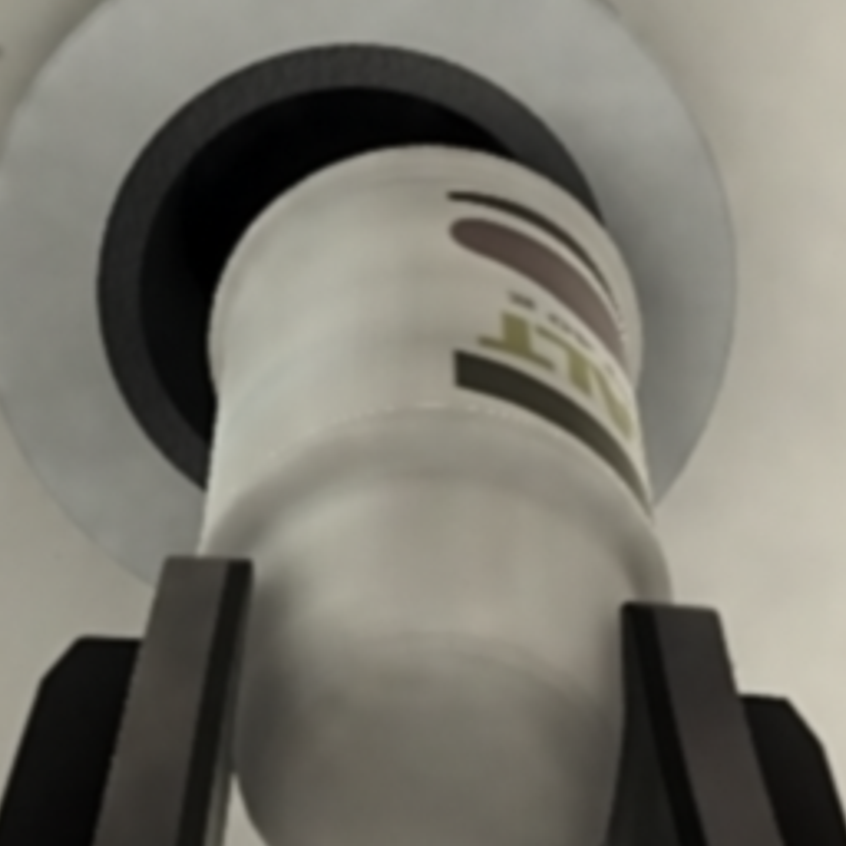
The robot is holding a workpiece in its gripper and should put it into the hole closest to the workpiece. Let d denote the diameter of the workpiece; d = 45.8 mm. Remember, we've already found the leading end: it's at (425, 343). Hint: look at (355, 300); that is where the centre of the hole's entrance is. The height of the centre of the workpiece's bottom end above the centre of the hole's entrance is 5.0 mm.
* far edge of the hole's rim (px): (351, 501)
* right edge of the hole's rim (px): (572, 306)
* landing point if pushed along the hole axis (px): (424, 328)
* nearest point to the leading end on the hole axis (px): (354, 314)
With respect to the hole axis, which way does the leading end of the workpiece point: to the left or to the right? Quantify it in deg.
0°
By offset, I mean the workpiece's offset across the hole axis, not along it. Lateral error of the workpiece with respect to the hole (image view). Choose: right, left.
Right
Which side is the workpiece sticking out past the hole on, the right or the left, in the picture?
right
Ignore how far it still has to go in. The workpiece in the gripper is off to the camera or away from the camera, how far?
Away from the camera, 3.0 mm.
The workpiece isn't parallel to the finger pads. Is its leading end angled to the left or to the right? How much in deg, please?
0°
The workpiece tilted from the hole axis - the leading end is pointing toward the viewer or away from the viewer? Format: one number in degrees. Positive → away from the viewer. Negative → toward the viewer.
-10
